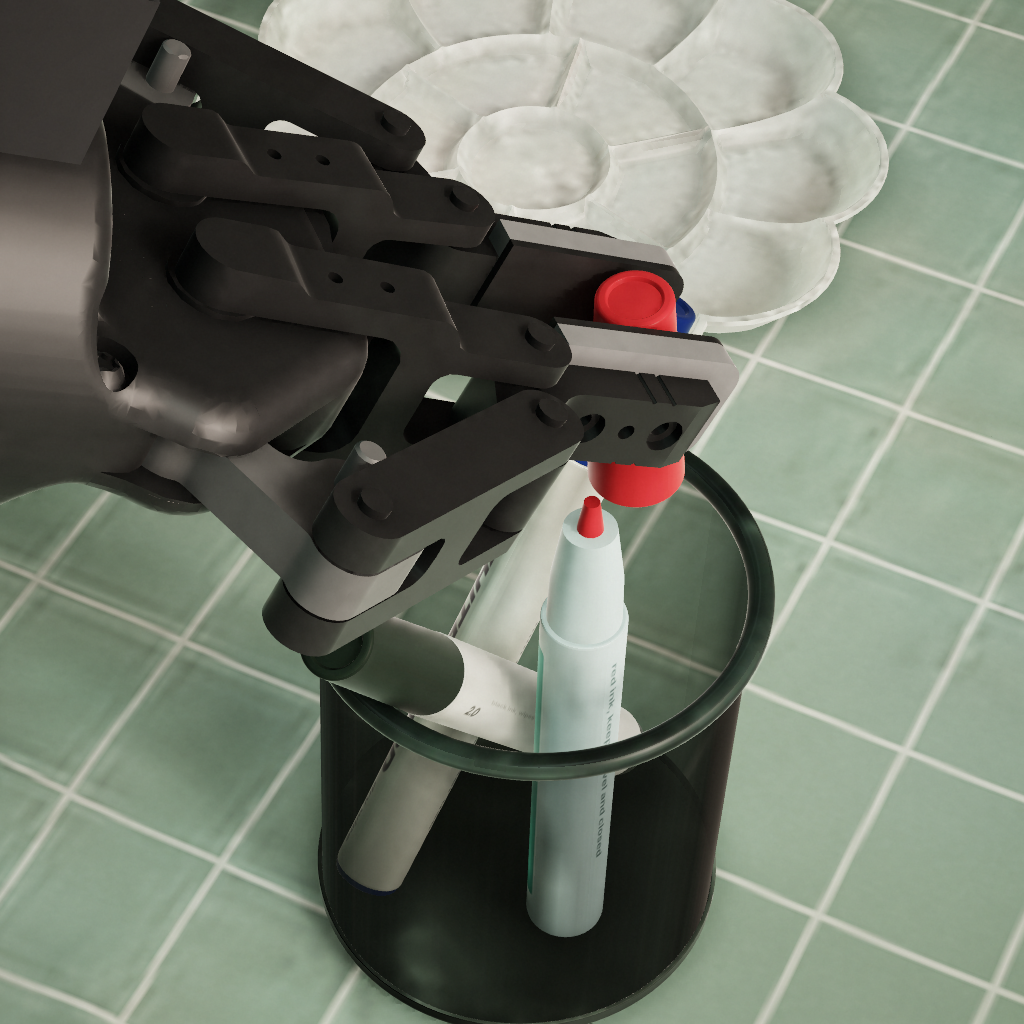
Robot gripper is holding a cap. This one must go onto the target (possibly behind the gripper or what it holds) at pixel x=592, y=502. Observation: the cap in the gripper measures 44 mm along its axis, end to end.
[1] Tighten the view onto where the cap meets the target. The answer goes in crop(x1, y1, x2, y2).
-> crop(570, 390, 740, 560)
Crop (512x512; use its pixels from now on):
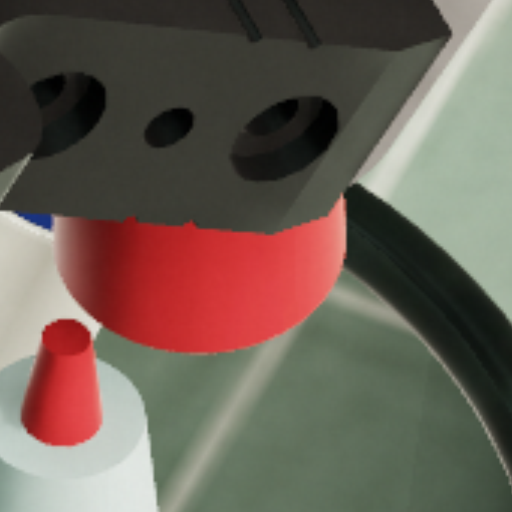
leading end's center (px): (199, 242)
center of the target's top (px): (66, 337)

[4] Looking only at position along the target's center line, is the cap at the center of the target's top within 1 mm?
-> no
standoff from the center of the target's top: 5 mm
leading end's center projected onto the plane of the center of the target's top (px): (194, 300)

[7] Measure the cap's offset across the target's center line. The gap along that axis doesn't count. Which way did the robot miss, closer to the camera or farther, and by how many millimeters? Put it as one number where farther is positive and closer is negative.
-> +4 mm

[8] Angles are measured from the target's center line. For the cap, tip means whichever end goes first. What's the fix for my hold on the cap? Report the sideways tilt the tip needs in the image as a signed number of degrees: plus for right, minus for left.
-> -3°

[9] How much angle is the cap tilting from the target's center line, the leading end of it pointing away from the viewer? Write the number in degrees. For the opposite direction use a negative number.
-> +2

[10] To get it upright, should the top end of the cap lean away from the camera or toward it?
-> away
